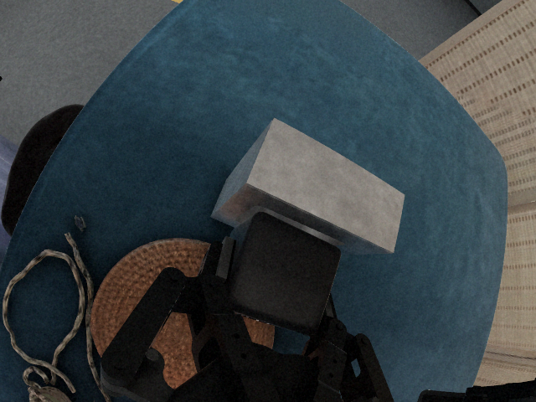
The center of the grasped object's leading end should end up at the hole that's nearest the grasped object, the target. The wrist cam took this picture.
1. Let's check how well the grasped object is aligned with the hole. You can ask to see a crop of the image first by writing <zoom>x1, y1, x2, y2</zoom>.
<zoom>180, 150, 390, 360</zoom>
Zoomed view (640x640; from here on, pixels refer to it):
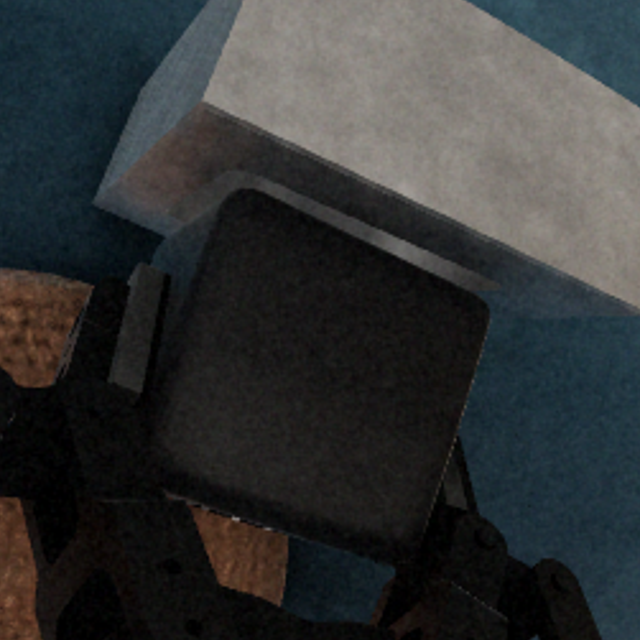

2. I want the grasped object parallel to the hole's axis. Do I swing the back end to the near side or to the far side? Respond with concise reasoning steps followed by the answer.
If it were straight, the grasped object would be seen about 79° from end-on
It's seen about 75° from end-on
Its back end leans 79 - 75 = 4° to the near side, so its leading end points to the far side
Answer: far side

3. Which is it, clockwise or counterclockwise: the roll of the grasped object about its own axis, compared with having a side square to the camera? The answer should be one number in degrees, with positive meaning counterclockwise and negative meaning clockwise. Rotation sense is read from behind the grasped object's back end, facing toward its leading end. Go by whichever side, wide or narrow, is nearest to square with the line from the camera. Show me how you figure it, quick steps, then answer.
Across its leading end, its midline runs from (196,209) to (413,304)
Square to the camera, that would run from (191,220) to (429,298)
So it's rolled about 20° clockwise
Answer: -20

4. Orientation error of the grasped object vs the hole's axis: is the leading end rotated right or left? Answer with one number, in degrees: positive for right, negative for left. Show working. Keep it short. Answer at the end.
Leading end at (310,259)
50 mm back along its center line: (234,481)
If it were straight, that would be at (230,478)
The difference has a component of 4.3 px right
At about 4.85 px/mm, that's 4.3 / 4.85 = 0.9 mm
Its back end leans asin(0.9 / 50) = 1° that way, so its leading end points left
Answer: -1

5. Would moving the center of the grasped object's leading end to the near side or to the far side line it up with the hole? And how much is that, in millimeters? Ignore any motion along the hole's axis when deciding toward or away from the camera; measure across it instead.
Hard to tell from this view: probably between 8.0 mm to the near side and 4.0 mm to the far side. A closer look or another angle would help.

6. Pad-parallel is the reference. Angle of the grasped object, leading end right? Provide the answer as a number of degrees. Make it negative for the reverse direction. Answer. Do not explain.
-1

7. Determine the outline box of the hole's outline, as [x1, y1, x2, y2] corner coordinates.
[156, 164, 511, 297]

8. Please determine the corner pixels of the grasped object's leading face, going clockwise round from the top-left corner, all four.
(160,232), (245,176), (494,290), (351,313)

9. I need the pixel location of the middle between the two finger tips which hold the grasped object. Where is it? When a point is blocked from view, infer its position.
(273,364)

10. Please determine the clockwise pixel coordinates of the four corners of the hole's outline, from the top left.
(156,210), (238,164), (511,288), (359,297)

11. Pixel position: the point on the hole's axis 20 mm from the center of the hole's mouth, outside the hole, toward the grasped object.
(281,332)

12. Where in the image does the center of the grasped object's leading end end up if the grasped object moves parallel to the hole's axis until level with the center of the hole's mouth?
(314,247)
